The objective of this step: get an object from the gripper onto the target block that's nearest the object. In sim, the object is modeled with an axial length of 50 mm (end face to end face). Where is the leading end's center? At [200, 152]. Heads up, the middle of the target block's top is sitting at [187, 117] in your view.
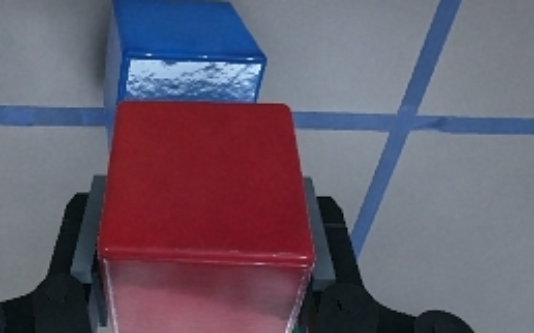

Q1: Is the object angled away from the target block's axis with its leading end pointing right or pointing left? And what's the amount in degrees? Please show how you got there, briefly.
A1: Leading end at [200, 152]
30 mm back along its center line: [201, 237]
If it were straight, that would be at [223, 221]
The difference has a component of 27.1 px left
At about 3.69 px/mm, that's 27.1 / 3.69 = 7.3 mm
Its rear end leans asin(7.3 / 30) = 14° that way, so its leading end points right
Final answer: right, 14 deg
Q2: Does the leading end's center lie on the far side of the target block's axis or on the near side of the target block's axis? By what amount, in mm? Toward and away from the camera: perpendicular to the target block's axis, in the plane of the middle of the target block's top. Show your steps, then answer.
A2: Leading end at [200, 152], target block at [187, 117]
Gap along the axis ≈ 22.3 mm
Pushed straight on, it lands at [187, 112]
Its miss has a component of 4.6 px to the near side
Scale that way ≈ 2.35 px/mm
Offset = 4.6 / 2.35 = 2.0 mm
Final answer: near side, 2.0 mm
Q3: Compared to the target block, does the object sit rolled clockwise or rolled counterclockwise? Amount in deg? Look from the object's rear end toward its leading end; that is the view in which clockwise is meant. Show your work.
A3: Across its leading end, its midline runs from [123, 150] to [279, 154]
Matched to the target block, that would run from [123, 142] to [277, 162]
So it's rolled about 9° counterclockwise
Final answer: counterclockwise, 9 deg
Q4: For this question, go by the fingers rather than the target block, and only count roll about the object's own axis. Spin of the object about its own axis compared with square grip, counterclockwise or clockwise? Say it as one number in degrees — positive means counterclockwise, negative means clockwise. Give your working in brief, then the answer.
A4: Across its leading end, its midline runs from [123, 150] to [279, 154]
Square in the fingers, that would run from [123, 152] to [279, 152]
So it's rolled about 3° clockwise
Final answer: -3
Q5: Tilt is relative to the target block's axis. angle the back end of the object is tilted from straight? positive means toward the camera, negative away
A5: -10°
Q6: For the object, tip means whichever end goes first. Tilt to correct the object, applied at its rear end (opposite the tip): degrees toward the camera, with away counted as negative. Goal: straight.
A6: 10°
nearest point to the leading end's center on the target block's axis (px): [200, 157]
